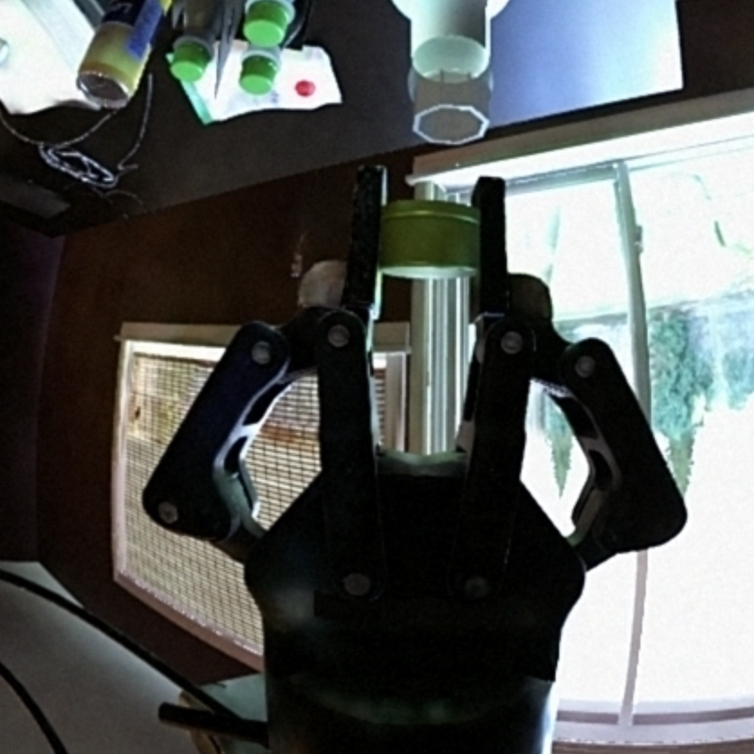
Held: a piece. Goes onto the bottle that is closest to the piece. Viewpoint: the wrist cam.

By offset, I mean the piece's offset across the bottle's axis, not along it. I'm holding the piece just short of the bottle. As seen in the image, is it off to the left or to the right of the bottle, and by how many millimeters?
To the left, 5.3 mm

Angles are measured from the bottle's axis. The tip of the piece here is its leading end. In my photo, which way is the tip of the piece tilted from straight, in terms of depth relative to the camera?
Toward the camera

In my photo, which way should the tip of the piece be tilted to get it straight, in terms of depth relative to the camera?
Away from the camera
